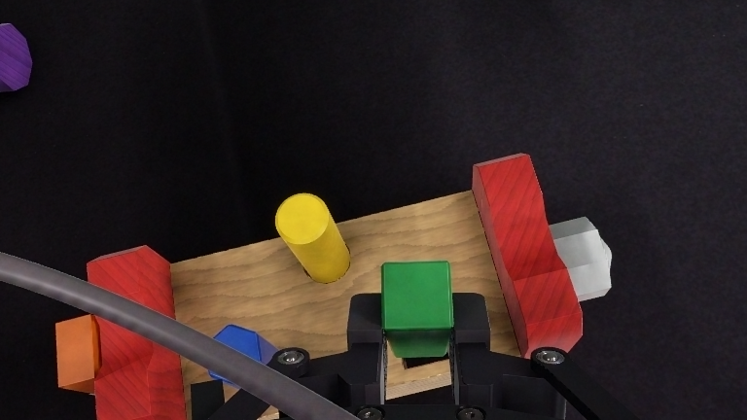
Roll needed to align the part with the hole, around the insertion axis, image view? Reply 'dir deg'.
ccw 12
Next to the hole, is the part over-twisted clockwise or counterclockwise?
clockwise
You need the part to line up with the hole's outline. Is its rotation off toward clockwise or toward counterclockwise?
It's off toward clockwise.
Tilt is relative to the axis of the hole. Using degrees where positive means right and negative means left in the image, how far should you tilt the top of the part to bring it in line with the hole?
-3°
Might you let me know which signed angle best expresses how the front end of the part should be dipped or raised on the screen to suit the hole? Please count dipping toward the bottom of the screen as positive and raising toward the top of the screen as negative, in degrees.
+3°
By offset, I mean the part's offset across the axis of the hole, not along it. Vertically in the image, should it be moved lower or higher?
Higher
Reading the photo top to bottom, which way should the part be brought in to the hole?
Toward the top
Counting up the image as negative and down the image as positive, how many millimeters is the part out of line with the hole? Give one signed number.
+2.0 mm
